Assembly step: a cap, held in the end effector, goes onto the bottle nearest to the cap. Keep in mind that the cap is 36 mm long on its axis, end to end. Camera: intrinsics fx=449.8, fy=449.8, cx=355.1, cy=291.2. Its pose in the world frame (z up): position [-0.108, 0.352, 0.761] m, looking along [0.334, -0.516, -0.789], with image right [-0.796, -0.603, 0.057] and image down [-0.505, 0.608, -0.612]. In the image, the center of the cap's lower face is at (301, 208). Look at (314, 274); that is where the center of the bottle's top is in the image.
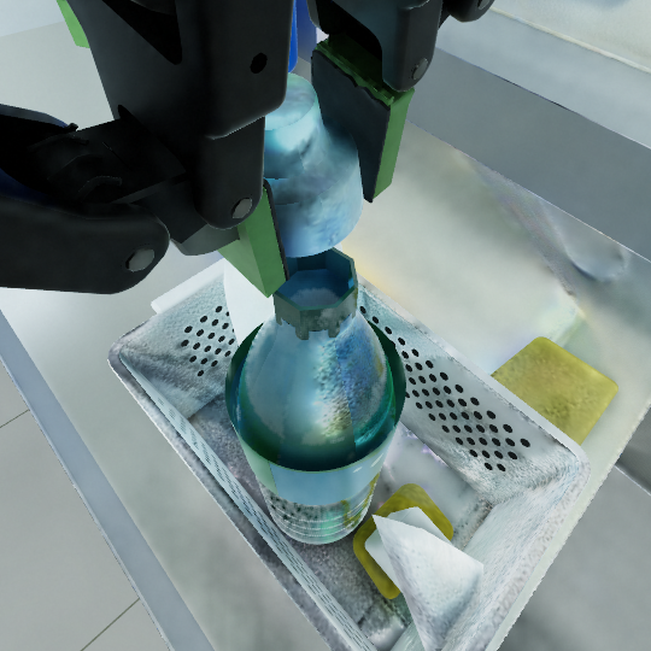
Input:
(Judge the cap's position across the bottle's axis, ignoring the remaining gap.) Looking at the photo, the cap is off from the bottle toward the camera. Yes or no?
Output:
No
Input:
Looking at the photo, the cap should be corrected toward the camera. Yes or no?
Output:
Yes
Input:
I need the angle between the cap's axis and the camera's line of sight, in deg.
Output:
42 degrees
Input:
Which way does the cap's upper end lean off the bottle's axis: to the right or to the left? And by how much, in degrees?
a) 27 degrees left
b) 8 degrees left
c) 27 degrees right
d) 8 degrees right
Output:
b
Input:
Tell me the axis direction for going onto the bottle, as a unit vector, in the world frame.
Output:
[0.00, 0.00, -1.00]
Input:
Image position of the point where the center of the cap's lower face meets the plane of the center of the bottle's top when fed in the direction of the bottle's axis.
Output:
(304, 269)
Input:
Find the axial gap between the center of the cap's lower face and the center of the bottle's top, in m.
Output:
0.026 m
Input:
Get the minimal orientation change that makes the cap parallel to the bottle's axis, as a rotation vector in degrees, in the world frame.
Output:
[11, -1, 0]
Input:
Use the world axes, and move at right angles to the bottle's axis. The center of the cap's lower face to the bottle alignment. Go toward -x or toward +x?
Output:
-x
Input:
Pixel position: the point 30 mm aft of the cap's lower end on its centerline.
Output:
(277, 119)
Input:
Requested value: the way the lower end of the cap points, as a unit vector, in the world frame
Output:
[-0.02, -0.19, -0.98]
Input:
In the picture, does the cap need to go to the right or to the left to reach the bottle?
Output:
It needs to go to the right.
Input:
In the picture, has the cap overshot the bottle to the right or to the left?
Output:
It has overshot to the left.
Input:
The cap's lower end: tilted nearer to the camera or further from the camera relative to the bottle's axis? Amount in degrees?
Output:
further, 7 degrees
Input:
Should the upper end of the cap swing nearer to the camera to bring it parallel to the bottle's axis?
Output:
no
